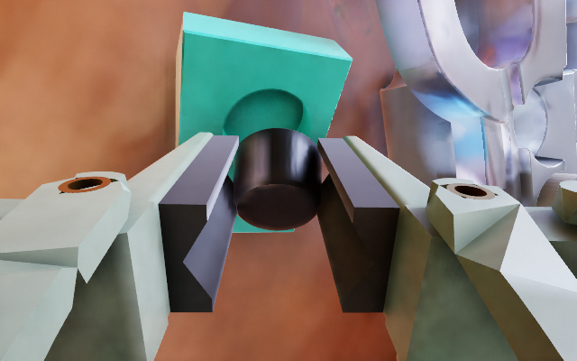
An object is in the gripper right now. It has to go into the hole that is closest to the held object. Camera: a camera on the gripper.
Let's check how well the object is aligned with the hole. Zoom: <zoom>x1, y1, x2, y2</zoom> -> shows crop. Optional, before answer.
<zoom>160, 20, 370, 230</zoom>
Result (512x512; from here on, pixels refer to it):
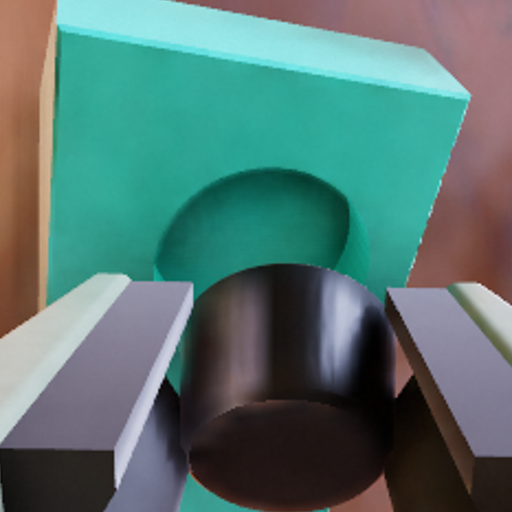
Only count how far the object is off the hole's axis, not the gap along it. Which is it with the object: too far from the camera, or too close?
Too far from the camera, 2 mm.
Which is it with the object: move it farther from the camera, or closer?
Move it closer to the camera, 2 mm.
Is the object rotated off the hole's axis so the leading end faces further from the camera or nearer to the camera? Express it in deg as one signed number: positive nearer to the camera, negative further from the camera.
6
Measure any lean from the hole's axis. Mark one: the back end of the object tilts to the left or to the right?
left
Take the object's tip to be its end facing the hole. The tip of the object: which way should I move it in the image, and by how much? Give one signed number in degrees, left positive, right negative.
14°
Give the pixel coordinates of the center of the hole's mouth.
[264, 270]
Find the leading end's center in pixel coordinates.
[288, 343]
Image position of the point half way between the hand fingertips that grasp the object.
[288, 370]
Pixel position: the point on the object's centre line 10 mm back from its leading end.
[287, 400]
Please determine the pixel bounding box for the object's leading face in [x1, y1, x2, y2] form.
[179, 260, 395, 411]
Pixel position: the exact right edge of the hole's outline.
[367, 235]
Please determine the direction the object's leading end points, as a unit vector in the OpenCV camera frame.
[-0.02, -0.76, 0.65]
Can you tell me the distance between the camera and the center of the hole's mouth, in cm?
12.0 cm
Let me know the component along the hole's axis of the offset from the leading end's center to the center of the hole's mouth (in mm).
16 mm
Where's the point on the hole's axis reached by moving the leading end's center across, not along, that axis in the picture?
[285, 331]
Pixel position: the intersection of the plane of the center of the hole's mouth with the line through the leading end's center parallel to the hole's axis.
[267, 281]
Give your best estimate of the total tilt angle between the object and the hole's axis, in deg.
15°
